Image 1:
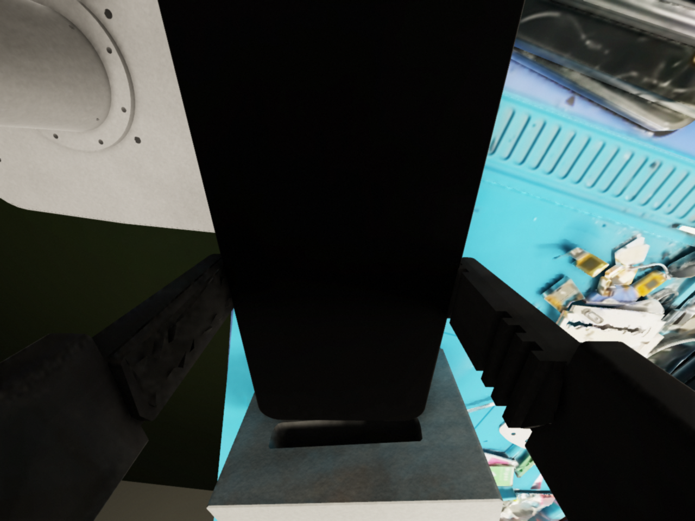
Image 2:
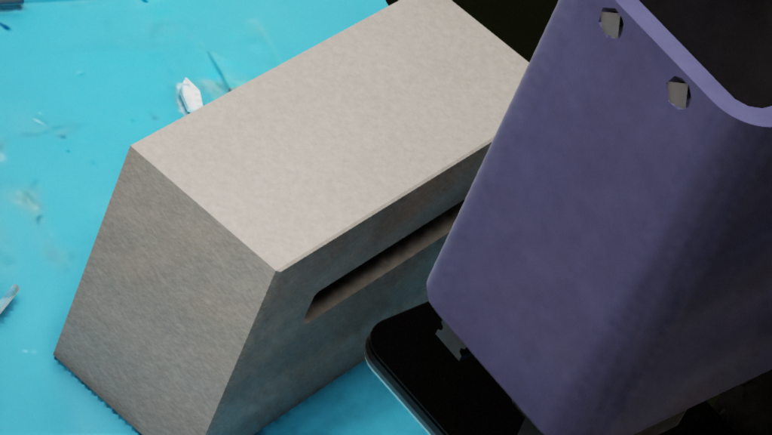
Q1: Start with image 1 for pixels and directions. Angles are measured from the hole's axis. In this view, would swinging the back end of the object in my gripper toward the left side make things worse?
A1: No
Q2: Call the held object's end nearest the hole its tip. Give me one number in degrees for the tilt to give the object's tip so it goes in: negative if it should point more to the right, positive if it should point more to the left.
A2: -9.6°
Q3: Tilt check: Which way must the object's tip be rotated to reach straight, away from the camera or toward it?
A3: The tip must be rotated 4.3° toward the camera.
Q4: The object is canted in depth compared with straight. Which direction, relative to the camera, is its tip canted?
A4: Away from the camera
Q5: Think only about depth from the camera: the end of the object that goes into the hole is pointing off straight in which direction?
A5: Away from the camera
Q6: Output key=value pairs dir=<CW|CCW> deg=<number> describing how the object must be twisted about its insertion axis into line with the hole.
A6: dir=CW deg=2.2
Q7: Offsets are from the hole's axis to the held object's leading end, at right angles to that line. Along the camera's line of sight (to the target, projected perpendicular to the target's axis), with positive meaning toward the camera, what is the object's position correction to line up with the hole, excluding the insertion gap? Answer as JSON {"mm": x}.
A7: {"mm": -4.3}
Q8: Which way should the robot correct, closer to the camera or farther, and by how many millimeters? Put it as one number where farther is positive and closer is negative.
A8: +4.3 mm
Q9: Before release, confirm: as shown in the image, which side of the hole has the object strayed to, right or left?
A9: Right
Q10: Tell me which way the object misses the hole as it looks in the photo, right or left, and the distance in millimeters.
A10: Right, 1.4 millimeters
